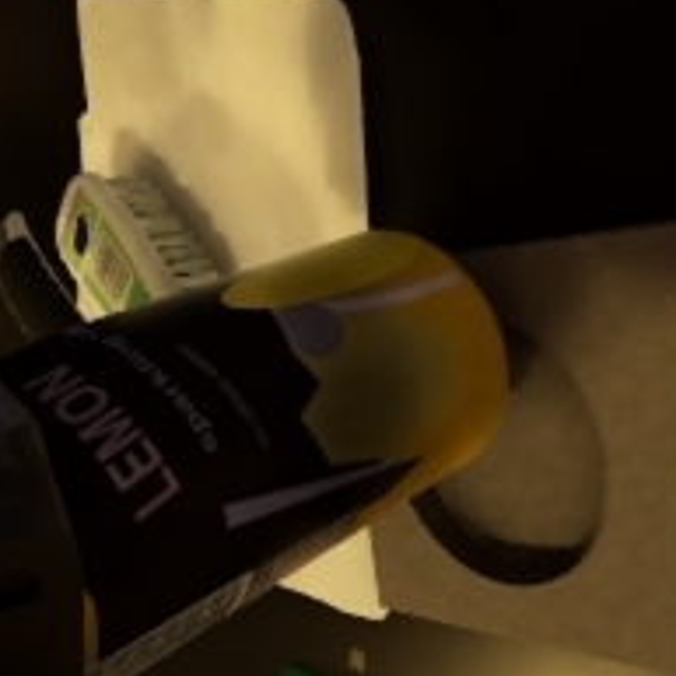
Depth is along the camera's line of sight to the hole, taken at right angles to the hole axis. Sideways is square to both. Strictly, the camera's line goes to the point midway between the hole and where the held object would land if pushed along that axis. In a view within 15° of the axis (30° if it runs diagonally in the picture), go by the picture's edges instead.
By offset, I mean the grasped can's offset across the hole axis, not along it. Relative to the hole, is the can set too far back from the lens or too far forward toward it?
Too far back from the lens, 4.7 mm.
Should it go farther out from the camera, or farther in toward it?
Farther in toward the camera, 4.7 mm.
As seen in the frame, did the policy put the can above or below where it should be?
Above
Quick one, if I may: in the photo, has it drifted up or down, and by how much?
Up, 27.0 mm
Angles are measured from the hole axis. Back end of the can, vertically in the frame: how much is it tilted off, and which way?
9°, down
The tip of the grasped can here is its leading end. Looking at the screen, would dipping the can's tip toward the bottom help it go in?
Yes
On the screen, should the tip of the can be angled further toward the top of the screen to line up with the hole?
No
